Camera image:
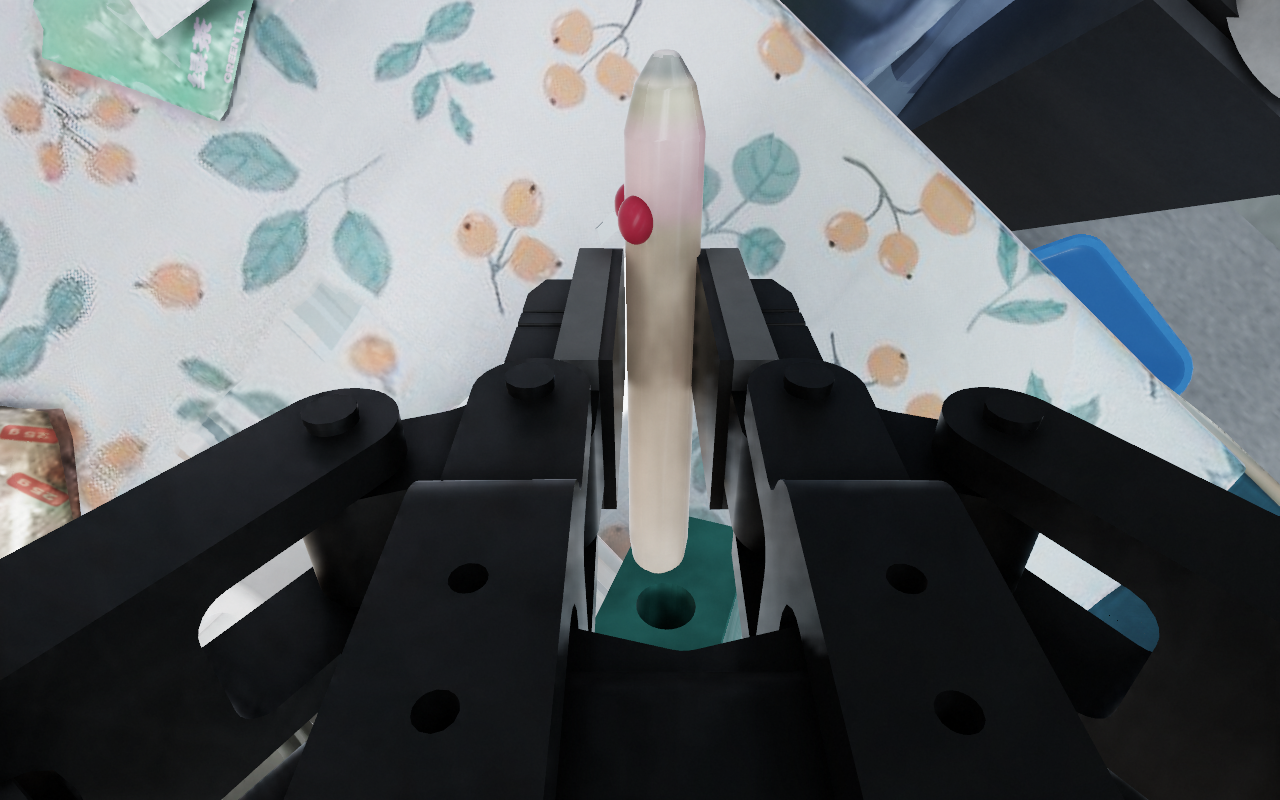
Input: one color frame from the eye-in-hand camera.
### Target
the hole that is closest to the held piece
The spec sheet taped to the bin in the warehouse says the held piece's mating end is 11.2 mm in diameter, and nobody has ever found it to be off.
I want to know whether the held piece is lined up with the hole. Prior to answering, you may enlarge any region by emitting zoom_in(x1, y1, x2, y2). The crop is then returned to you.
zoom_in(510, 450, 800, 740)
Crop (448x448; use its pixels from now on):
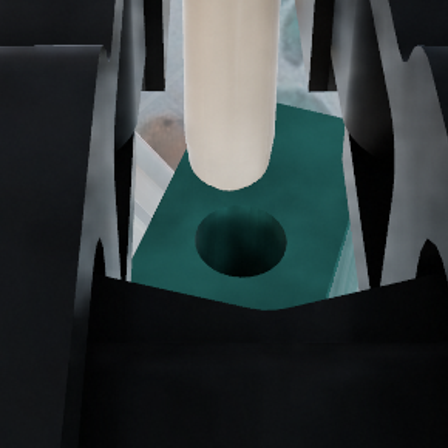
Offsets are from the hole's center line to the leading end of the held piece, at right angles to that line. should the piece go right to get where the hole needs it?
yes
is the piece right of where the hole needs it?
no
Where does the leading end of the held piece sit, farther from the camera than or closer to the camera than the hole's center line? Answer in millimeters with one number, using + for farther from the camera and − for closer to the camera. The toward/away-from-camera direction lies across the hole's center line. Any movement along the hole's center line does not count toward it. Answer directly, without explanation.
-2
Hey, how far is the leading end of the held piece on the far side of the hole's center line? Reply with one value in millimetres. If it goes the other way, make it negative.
-2
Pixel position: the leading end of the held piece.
(228, 176)
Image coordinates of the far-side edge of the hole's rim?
(241, 205)
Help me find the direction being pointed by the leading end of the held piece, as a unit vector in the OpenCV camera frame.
[0.00, 0.84, 0.54]
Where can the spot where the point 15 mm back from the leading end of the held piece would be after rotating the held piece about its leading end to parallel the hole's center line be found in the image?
(231, 88)
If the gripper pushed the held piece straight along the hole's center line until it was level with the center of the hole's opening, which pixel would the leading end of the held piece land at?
(226, 248)
